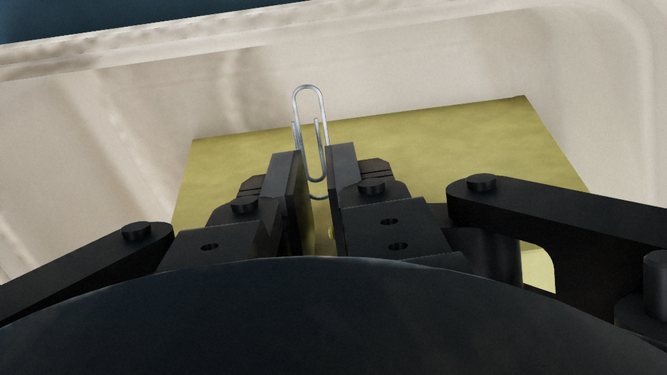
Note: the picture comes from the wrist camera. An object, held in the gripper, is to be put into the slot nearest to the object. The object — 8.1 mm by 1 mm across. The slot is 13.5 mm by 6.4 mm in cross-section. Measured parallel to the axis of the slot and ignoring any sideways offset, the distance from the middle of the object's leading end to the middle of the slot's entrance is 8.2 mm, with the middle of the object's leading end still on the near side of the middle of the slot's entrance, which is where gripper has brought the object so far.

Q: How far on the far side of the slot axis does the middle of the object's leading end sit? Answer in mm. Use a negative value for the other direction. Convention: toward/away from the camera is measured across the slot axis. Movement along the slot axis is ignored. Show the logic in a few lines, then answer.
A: Leading end at (321, 199), slot at (355, 229)
Gap along the axis ≈ 8.2 mm
Pushed straight in, it lands at (326, 228)
Its miss has a component of 5.2 px farther from the camera
Scale that way ≈ 2.28 px/mm
Offset = 5.2 / 2.28 = 2.3 mm
Final answer: +2.3
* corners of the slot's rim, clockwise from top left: (327, 225), (382, 218), (384, 232), (328, 240)
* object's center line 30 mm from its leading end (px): (302, 84)
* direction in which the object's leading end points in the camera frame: [0.13, 0.85, 0.52]
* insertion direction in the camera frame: [0.12, 0.85, 0.51]
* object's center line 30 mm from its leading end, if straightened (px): (303, 84)
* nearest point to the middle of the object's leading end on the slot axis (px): (352, 200)
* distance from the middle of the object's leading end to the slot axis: 7.5 mm
